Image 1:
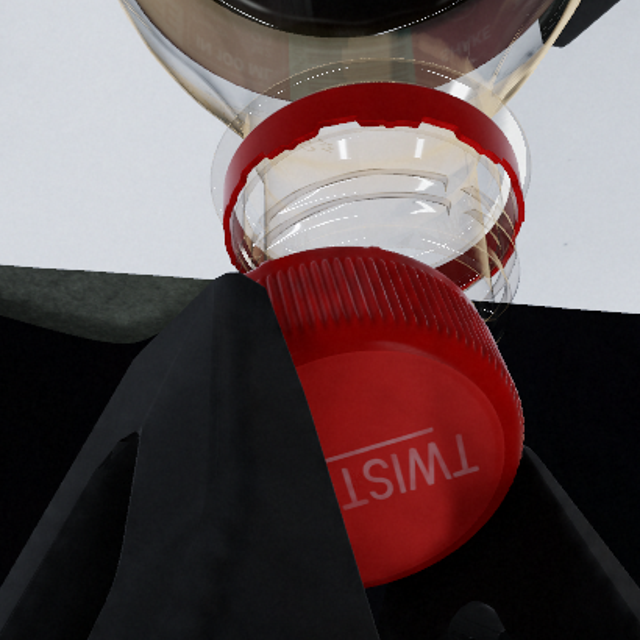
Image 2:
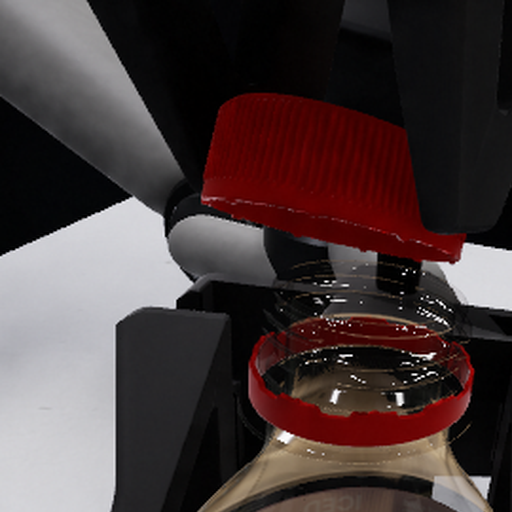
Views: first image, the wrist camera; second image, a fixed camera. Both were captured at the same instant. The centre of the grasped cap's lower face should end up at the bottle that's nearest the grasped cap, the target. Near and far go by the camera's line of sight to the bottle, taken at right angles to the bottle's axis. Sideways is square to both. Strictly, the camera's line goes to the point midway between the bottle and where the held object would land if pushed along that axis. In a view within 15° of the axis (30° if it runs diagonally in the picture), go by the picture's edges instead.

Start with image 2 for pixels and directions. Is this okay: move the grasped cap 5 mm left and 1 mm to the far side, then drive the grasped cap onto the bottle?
No. That move goes the wrong way. Swing the grasped cap's tail end 5° left and 23° to the near side, pivoting on its leading end. Shift the grasped cap 5 mm right and 1 mm to the far side. Then push it straight on.
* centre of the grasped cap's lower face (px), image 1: [331, 389]
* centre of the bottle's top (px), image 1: [379, 324]
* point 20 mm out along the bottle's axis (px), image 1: [392, 518]
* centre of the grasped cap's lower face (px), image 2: [342, 238]
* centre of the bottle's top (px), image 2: [377, 289]
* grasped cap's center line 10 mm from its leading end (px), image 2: [357, 163]
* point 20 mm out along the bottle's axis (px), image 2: [392, 142]
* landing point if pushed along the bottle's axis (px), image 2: [339, 287]
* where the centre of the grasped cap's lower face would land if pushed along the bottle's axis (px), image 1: [328, 327]
